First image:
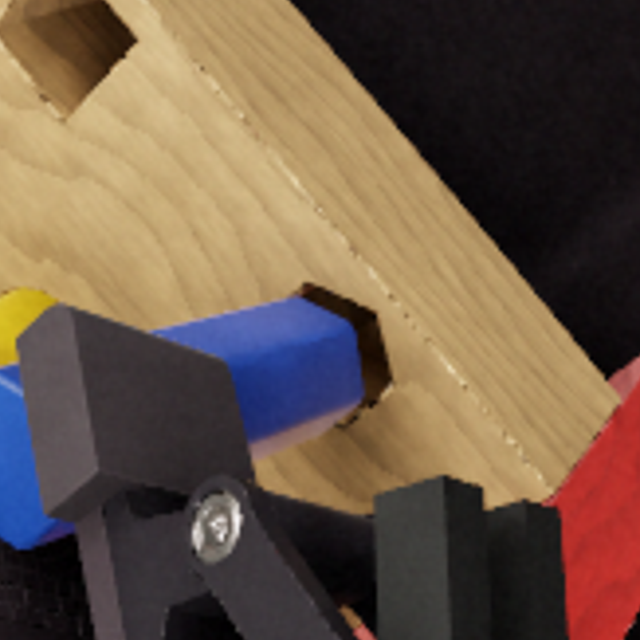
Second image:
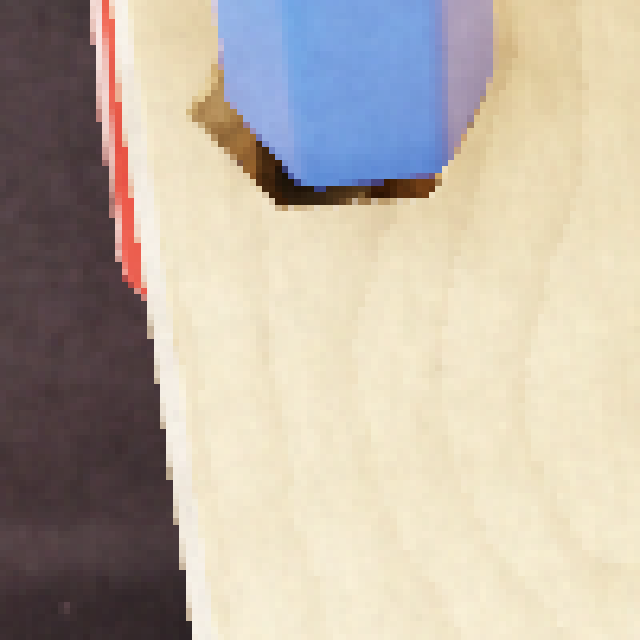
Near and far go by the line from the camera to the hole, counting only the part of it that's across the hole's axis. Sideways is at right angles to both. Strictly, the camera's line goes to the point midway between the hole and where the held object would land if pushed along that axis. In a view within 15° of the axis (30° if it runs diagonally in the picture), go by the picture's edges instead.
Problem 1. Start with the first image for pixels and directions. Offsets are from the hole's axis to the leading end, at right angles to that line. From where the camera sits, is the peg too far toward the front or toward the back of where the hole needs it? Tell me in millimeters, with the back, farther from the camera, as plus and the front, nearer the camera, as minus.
+1.5 mm
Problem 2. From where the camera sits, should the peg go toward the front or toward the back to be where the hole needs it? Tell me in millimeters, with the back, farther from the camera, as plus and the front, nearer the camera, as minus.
-1.5 mm
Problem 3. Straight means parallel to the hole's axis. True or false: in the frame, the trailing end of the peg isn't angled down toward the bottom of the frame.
True
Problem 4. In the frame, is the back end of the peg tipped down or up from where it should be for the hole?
up
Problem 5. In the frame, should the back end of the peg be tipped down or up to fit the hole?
down
